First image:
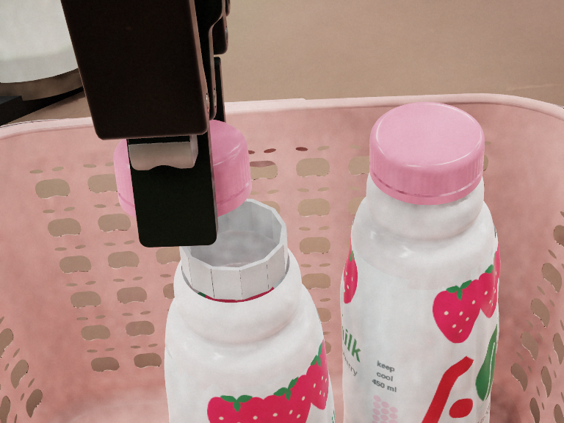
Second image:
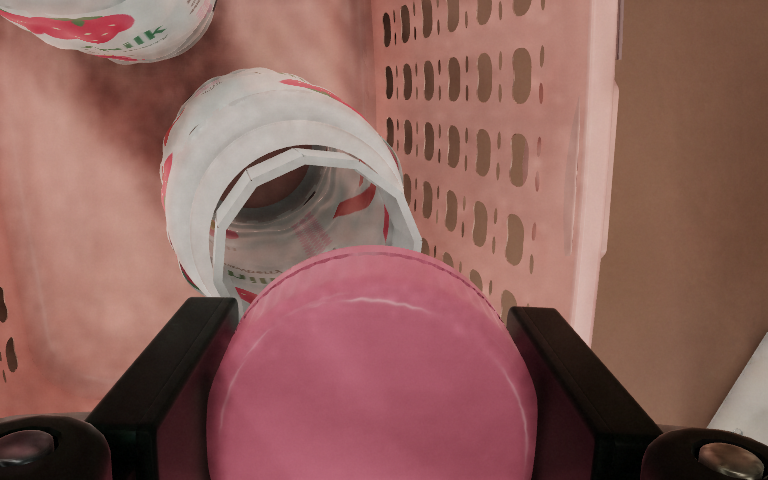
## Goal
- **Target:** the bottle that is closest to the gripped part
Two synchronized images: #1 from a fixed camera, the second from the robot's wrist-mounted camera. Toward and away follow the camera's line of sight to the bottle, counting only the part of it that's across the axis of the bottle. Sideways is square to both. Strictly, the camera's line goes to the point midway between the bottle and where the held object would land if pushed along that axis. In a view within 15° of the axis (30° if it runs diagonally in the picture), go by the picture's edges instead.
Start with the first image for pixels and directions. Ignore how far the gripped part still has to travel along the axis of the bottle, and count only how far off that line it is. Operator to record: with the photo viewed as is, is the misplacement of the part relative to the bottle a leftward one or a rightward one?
Leftward
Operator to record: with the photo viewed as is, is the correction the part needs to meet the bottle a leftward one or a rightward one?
Rightward
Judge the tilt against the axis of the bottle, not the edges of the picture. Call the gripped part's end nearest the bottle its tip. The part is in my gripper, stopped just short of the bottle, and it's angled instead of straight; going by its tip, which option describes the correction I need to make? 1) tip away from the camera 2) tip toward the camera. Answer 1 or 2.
1
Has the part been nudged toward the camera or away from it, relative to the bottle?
Toward it
